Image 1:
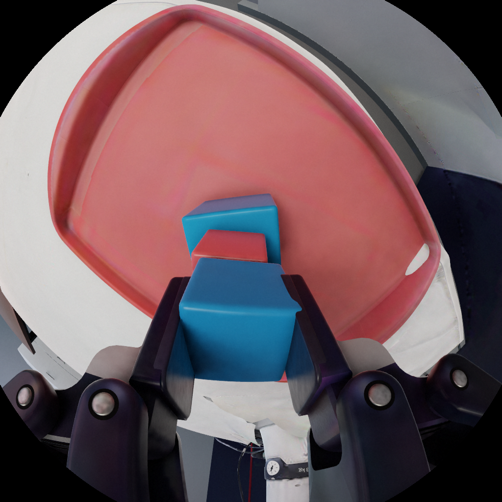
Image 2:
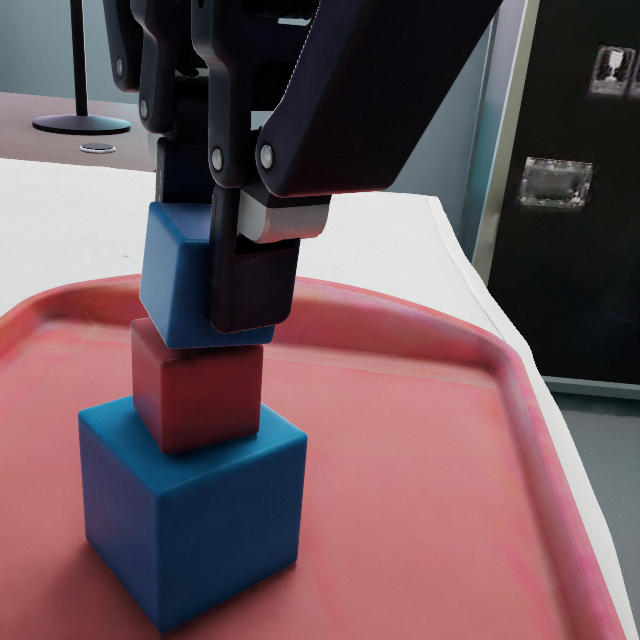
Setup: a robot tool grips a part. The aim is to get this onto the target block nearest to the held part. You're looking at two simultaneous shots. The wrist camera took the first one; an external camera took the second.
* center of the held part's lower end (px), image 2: (204, 321)

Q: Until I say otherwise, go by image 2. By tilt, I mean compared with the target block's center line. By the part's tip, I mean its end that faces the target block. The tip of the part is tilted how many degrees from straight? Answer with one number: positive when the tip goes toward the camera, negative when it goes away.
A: -3.1°

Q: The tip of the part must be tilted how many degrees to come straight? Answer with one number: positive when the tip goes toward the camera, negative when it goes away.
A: +3.1°
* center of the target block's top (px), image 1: (227, 288)
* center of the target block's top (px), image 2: (196, 331)
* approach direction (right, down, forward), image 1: [0.03, -0.41, 0.91]
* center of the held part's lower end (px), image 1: (237, 295)
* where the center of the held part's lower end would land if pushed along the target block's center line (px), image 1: (238, 288)
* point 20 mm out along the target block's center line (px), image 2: (196, 263)

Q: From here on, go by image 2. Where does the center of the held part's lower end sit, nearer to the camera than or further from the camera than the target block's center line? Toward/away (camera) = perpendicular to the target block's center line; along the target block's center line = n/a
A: nearer

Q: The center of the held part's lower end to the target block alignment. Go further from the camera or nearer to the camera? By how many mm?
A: further, 3.7 mm
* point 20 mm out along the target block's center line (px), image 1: (219, 324)
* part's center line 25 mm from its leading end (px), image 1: (238, 343)
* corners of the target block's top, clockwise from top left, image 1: (190, 252), (268, 259), (260, 317), (195, 310)

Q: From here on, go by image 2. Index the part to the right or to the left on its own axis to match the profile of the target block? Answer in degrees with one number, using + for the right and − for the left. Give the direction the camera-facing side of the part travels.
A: 2.4
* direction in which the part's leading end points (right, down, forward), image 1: [-0.07, -0.33, 0.94]
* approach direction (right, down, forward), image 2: [-0.08, 0.91, 0.40]

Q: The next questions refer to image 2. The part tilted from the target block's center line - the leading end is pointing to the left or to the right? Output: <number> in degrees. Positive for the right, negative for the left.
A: -7.0

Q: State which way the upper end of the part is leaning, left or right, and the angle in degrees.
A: Right, 7.0 degrees
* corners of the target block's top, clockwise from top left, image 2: (129, 318), (223, 305), (265, 344), (162, 362)
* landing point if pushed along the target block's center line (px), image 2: (203, 336)

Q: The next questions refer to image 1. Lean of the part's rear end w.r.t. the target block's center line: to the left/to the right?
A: right

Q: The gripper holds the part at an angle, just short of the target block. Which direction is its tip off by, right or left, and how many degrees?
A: Left, 4.8 degrees
